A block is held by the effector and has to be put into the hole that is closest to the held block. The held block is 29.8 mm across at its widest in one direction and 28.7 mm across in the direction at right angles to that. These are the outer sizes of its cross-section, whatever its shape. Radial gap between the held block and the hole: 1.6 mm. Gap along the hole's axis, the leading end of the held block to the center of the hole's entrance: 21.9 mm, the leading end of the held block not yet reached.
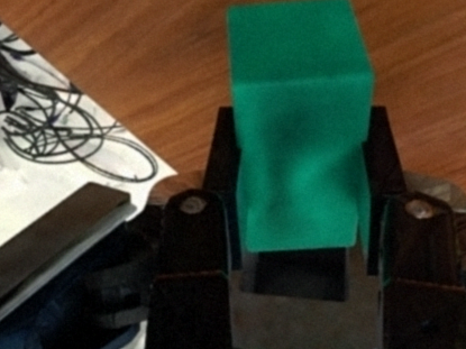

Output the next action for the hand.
Twist the block 10° clockwise, as seen from its back end. Then guide it straight in.

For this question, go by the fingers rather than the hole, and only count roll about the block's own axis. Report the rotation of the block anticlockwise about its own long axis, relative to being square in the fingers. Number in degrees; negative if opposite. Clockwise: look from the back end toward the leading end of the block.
+6

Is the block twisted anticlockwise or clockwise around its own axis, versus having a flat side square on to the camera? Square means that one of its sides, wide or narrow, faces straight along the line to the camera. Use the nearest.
anticlockwise

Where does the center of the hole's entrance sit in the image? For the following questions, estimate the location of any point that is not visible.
(295, 248)

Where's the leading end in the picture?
(294, 205)

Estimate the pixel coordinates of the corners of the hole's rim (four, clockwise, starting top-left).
(250, 202), (348, 208), (349, 302), (238, 292)

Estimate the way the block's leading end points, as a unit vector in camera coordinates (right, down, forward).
[0.11, 0.73, 0.67]

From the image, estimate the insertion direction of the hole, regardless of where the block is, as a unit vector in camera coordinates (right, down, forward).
[0.13, 0.73, 0.67]

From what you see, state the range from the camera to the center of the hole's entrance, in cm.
19.4 cm

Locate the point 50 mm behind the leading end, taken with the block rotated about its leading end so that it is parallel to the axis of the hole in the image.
(290, 72)

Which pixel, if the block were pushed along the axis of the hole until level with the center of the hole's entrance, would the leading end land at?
(296, 249)

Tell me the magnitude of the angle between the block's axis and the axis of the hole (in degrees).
1°
